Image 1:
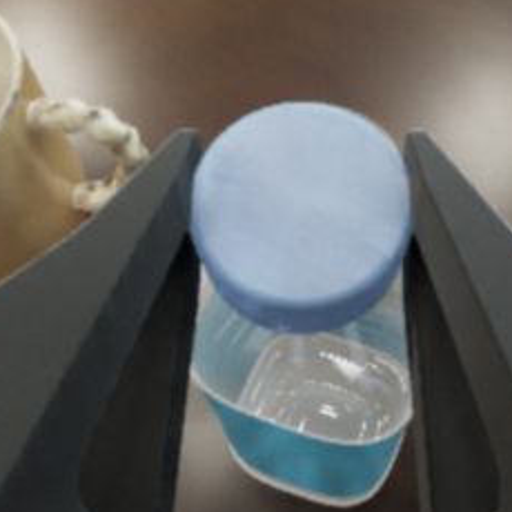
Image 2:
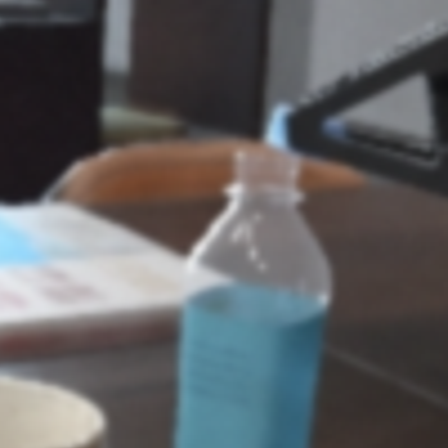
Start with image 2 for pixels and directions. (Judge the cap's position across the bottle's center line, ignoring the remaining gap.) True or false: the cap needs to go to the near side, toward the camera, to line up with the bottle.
False
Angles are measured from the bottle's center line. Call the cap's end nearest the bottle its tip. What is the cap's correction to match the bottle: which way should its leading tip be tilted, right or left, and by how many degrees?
Right, 11 degrees
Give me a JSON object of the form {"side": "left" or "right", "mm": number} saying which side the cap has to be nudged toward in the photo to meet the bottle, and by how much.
{"side": "left", "mm": 14.2}
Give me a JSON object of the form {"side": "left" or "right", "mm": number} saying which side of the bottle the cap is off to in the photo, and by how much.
{"side": "right", "mm": 14.2}
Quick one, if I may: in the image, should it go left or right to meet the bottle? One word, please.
left
